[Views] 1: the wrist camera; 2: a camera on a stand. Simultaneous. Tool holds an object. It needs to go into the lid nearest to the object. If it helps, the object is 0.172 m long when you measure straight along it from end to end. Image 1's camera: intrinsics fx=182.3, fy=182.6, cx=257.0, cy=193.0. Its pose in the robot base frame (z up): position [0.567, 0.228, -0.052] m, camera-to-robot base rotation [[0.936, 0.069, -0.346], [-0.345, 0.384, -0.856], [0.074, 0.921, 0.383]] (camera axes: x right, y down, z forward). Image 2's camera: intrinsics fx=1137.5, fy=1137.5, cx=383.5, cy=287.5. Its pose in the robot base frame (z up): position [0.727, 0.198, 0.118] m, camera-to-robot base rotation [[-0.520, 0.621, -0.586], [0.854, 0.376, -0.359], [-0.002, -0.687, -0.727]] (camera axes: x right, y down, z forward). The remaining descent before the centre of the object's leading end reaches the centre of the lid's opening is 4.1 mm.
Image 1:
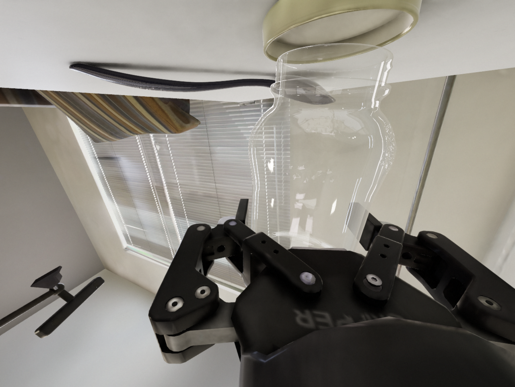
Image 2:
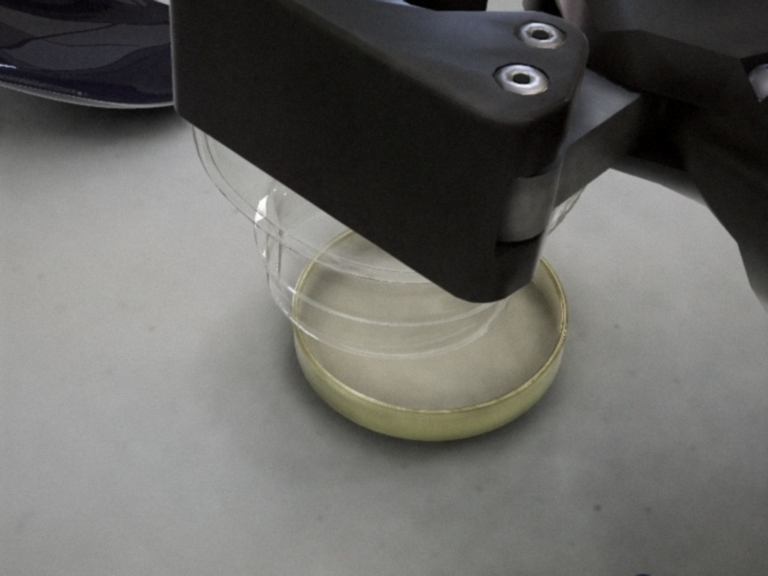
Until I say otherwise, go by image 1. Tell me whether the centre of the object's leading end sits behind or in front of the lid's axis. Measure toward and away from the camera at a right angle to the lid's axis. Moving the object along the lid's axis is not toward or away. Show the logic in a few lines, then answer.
Image 1: leading end at (330, 60), lid at (330, 44)
Image 2: leading end at (389, 275), lid at (429, 304)
Let g be the gap along the axis, d the offset away from image 1's camera, and s the offset to the right in image 1
s ≈ 0.5 mm
In image 1 it looks 6.7 mm out along the axis: 0.97 g + 0.25 d = 6.7
In image 2 it looks -9.9 mm across the axis (right is positive): -0.87 d - 0.49 s = -9.9
Solving: g = 4.0 mm, d = 11.1 mm
So: Behind
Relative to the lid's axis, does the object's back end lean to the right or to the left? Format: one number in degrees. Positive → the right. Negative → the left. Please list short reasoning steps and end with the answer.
Leading end at (330, 60)
50 mm back along its center line: (314, 151)
If it were straight, that would be at (324, 152)
The difference has a component of 9.4 px to the left
At about 1.6 px/mm, that's 9.4 / 1.6 = 5.9 mm
Its back end leans asin(5.9 / 50) = 7° that way, so its leading end points to the right
So: -7
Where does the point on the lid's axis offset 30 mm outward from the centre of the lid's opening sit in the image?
(326, 111)
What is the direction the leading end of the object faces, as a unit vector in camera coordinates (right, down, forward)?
[0.04, -0.91, -0.41]
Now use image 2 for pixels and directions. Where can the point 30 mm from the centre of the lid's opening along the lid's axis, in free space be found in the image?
(433, 211)
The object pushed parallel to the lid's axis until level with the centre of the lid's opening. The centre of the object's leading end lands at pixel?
(389, 287)
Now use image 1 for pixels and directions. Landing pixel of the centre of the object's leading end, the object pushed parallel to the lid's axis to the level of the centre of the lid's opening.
(331, 51)
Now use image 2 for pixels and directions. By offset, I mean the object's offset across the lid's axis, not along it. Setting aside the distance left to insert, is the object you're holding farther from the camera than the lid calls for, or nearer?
Farther
